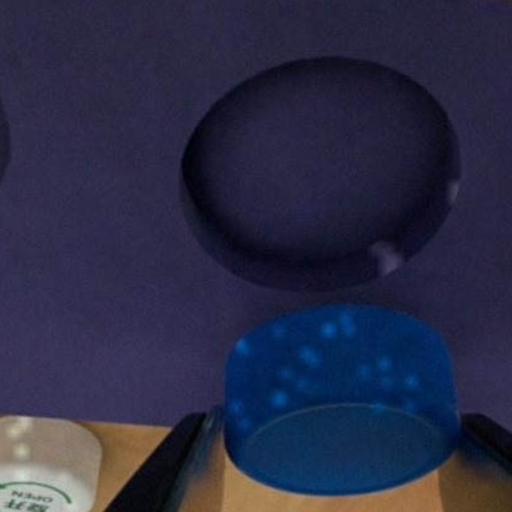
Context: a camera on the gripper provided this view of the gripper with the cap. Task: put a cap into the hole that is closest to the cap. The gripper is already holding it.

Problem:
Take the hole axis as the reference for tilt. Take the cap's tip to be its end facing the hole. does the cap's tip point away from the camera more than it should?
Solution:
no
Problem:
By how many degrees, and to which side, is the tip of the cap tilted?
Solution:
4° to the right
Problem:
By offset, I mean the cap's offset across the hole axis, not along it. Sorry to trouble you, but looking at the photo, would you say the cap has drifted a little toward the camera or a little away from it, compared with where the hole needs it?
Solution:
away
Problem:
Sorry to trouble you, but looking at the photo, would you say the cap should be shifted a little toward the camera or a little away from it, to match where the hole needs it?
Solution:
toward
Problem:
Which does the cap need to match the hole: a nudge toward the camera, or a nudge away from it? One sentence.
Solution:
It needs a nudge toward the camera.
